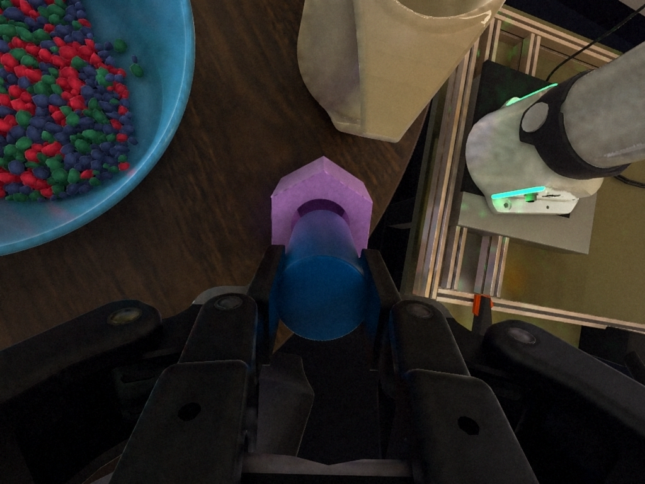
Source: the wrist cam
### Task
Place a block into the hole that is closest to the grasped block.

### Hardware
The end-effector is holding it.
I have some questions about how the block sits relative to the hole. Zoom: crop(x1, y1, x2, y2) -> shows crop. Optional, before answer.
crop(200, 130, 440, 370)
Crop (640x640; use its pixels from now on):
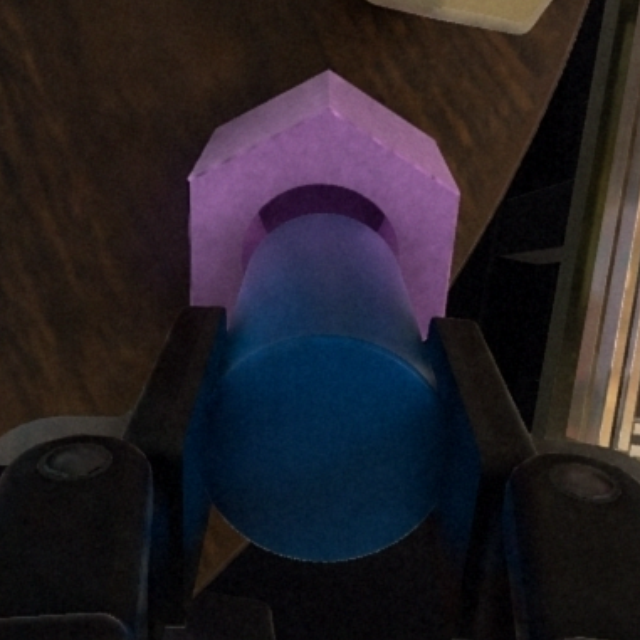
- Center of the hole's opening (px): (320,260)
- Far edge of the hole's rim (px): (319,330)
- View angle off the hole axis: 23°
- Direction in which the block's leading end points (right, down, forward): [-0.01, -0.33, 0.94]
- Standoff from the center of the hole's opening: 4.8 mm
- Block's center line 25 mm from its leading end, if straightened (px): (321,356)
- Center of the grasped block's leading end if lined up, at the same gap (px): (320,270)
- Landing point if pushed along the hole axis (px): (323,279)
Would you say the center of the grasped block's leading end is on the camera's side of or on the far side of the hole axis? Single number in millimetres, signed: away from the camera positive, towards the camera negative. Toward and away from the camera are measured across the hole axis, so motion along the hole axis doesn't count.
3.8
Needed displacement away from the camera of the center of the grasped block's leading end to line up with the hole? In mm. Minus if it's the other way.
-3.8
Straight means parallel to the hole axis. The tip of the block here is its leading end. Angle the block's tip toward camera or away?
toward
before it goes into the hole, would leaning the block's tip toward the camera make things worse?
no
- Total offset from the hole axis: 3.9 mm
